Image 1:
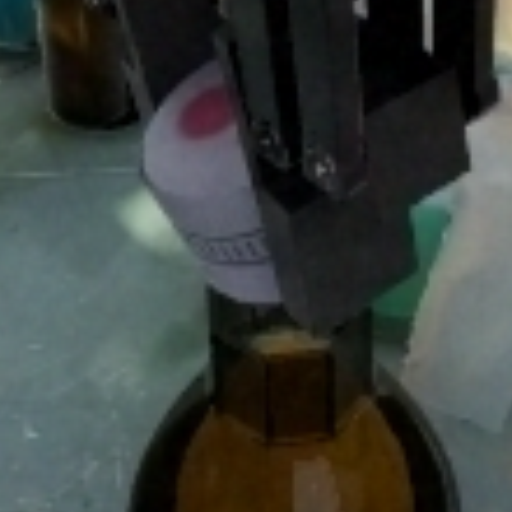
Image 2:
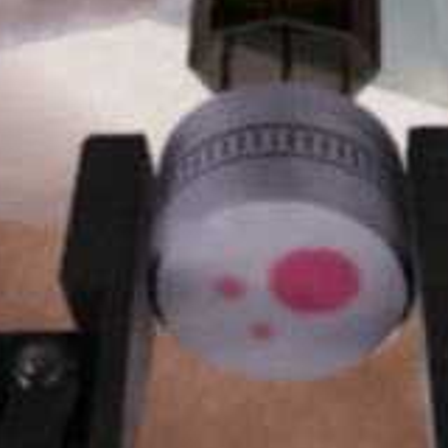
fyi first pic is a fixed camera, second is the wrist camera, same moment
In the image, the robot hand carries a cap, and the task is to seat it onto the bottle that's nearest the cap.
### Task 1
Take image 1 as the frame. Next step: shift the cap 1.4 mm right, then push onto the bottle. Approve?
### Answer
Not yet. That move goes the wrong way. Swing the cap's tail end 22° right and 10° away from the camera, pivoting on its leading end. Shift the cap 1.4 mm left. Then push it straight on.
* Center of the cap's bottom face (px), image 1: [296, 209]
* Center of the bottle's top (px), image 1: [288, 298]
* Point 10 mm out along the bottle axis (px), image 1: [286, 239]
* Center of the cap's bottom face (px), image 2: [280, 180]
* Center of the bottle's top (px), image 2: [283, 69]
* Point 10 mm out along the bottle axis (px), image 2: [280, 142]
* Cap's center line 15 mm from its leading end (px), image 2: [280, 272]
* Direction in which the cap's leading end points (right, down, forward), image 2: [0.07, -0.55, 0.83]
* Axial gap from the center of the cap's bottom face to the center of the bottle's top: 14.2 mm
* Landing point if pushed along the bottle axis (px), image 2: [284, 76]
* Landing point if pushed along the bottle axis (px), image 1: [298, 294]
